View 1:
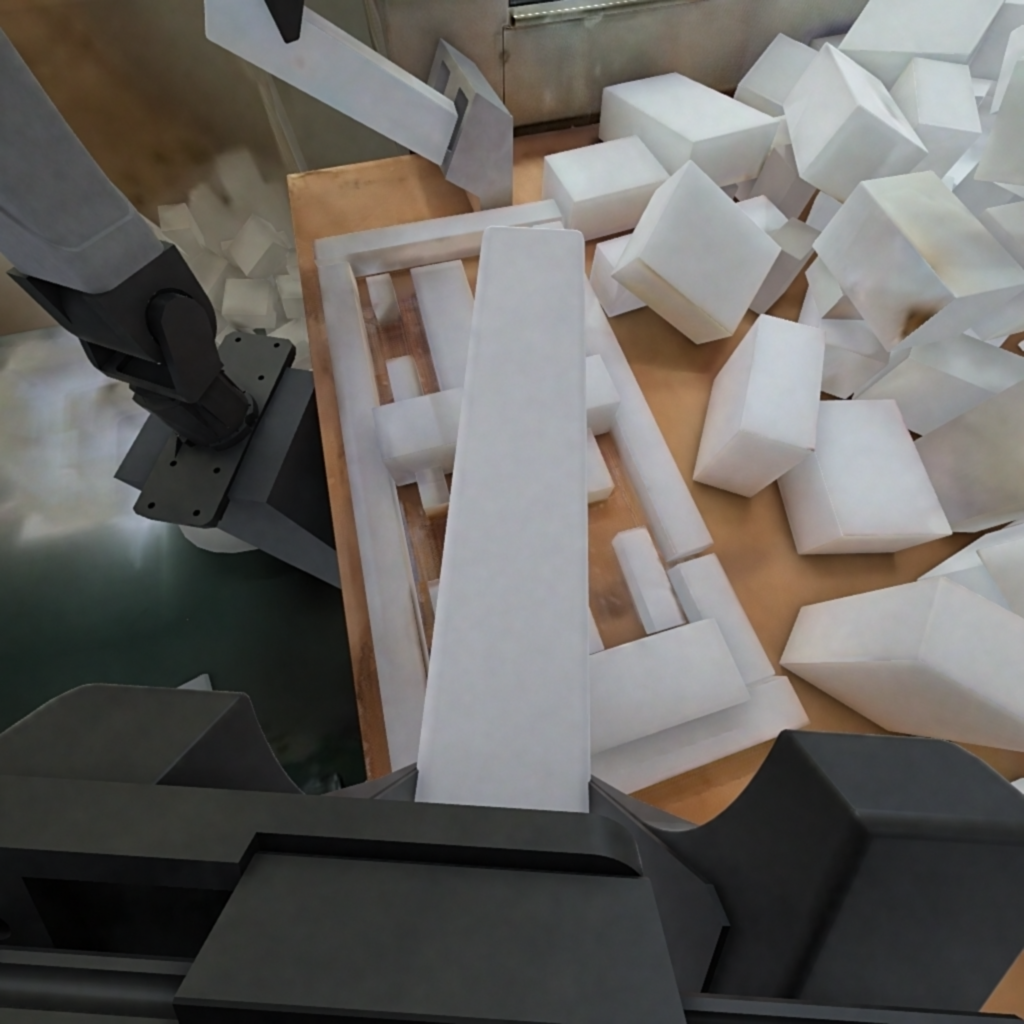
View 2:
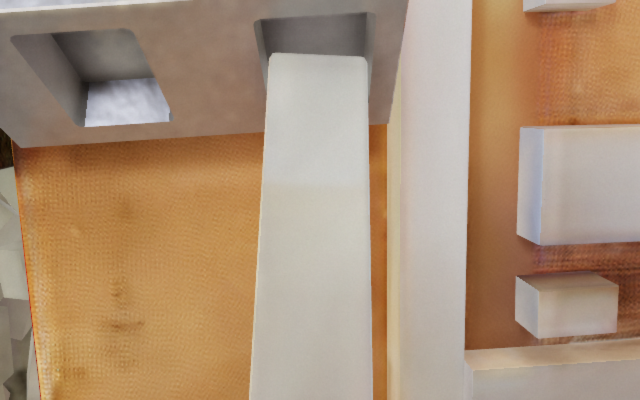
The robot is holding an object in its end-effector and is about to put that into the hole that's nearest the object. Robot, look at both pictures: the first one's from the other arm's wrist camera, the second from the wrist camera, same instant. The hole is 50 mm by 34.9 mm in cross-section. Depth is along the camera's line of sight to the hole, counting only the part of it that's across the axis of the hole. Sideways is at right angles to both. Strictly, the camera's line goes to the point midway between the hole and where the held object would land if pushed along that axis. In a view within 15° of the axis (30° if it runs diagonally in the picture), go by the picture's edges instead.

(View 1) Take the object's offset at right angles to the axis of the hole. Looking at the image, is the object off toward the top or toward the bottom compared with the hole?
It's off toward the bottom of the image.

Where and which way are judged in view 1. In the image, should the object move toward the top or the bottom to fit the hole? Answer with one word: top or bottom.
top

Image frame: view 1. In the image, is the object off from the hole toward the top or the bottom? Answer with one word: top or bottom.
bottom

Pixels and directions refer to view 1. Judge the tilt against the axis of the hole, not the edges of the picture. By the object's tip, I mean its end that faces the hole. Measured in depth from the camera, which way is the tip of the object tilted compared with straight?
Toward the camera

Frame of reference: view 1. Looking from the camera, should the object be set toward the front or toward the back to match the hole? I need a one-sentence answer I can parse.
It should be set toward the front.

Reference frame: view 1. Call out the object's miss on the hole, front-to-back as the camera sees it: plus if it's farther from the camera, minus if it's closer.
+3.2 mm

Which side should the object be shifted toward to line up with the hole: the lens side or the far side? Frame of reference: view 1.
the lens side
